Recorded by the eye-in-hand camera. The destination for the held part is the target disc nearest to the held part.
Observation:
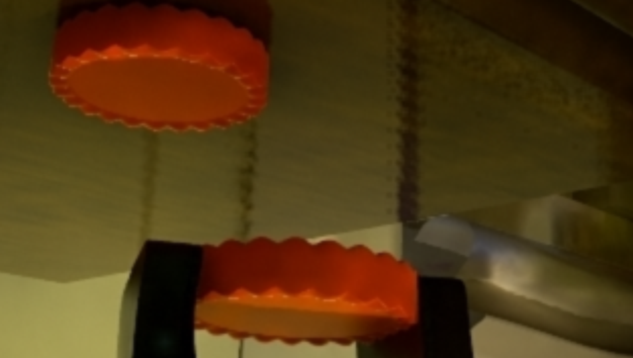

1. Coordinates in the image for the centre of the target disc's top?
x=158, y=96
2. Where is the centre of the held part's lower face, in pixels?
x=293, y=271
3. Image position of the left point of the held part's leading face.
x=174, y=263
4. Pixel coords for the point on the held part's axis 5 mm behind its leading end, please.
x=292, y=308
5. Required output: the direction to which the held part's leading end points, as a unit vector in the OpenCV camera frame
[0.07, -0.93, 0.37]
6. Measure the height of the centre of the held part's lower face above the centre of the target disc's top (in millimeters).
25
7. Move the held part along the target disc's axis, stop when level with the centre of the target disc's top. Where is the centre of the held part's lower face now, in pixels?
x=301, y=96
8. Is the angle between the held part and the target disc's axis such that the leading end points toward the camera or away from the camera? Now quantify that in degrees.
4.7 degrees away
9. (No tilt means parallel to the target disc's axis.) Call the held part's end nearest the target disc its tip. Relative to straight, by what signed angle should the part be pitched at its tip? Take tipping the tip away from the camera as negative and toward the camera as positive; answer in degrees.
+4.7°
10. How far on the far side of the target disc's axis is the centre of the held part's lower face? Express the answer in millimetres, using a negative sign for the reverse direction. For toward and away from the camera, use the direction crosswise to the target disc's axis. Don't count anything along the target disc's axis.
-4
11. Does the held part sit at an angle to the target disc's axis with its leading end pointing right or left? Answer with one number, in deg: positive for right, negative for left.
-0.3
